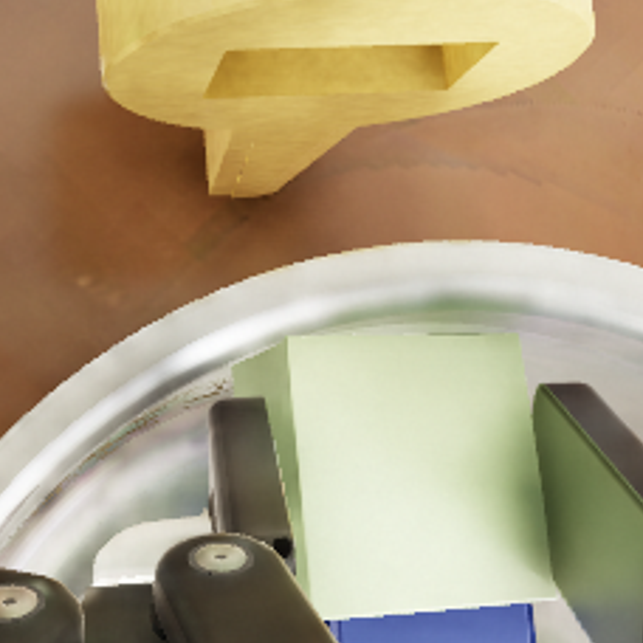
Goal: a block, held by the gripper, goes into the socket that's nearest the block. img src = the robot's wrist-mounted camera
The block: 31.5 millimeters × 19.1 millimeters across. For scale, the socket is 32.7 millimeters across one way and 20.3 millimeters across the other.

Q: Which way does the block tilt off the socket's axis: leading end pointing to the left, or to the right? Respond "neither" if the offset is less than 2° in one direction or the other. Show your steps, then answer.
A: Leading end at (372, 347)
30 mm back along its center line: (399, 596)
If it were straight, that would be at (397, 594)
The difference has a component of 2.1 px to the right
At about 8.34 px/mm, that's 2.1 / 8.34 = 0.3 mm
Its back end leans asin(0.3 / 30) = 1° that way, so its leading end points to the left
Answer: neither
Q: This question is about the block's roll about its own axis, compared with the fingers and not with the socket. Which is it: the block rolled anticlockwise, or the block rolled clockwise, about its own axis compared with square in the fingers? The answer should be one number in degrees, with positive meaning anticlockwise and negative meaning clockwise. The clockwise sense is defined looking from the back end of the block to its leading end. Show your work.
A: Across its leading end, its midline runs from (256, 349) to (481, 346)
Square in the fingers, that would run from (248, 356) to (495, 339)
So it's rolled about 16° clockwise
Answer: -16
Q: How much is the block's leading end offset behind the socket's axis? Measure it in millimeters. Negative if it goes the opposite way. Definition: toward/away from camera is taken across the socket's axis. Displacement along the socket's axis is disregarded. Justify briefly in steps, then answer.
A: Leading end at (372, 347), socket at (344, 71)
Gap along the axis ≈ 32.8 mm
Pushed straight in, it lands at (346, 98)
Its miss has a component of 26.5 px away from the viewer
Scale that way ≈ 2.09 px/mm
Offset = 26.5 / 2.09 = 12.7 mm
Answer: 12.7
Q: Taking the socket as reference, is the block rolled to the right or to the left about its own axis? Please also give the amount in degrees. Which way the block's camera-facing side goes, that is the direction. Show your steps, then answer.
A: Across its leading end, its midline runs from (256, 349) to (481, 346)
Matched to the socket, that would run from (249, 354) to (491, 341)
So it's rolled about 11° to the right
Answer: right, 11°
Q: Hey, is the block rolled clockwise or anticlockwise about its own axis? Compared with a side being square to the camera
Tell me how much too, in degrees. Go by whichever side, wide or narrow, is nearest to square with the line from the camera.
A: clockwise, 27°
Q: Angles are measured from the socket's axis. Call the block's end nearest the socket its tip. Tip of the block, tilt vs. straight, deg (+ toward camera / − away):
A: -4°
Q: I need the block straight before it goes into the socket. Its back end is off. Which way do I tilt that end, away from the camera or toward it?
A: Away from the camera.
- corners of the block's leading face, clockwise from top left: (229, 363), (285, 335), (520, 332), (446, 358)
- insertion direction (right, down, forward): [-0.07, -0.97, 0.21]
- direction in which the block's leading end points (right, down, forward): [-0.07, -0.96, 0.29]
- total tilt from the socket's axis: 4°
